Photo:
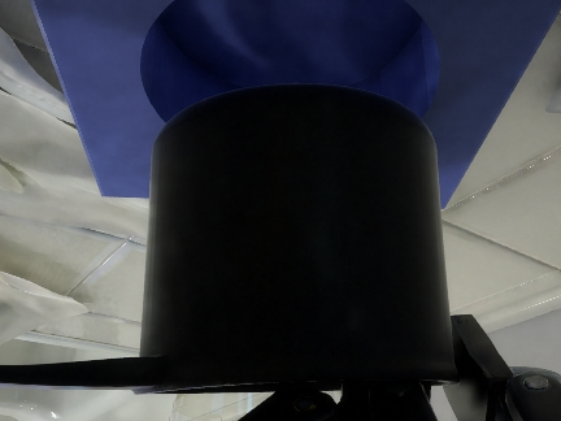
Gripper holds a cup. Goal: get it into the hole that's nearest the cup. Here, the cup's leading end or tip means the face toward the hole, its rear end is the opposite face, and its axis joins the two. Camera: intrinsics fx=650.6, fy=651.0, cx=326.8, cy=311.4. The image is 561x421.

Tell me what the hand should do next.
Swing the cup's rear end 12 degrees to the near side, pivoting on its leading end. Shift the cup 6.6 mm to the near side. Then guide it straight in.
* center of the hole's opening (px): [292, 89]
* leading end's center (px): [294, 144]
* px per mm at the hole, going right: 4.0
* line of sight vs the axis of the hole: 50 degrees
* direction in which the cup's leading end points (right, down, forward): [-0.04, -0.99, 0.15]
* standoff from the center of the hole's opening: 11.8 mm
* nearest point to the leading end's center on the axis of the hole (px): [293, 128]
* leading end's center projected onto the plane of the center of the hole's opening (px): [293, 106]
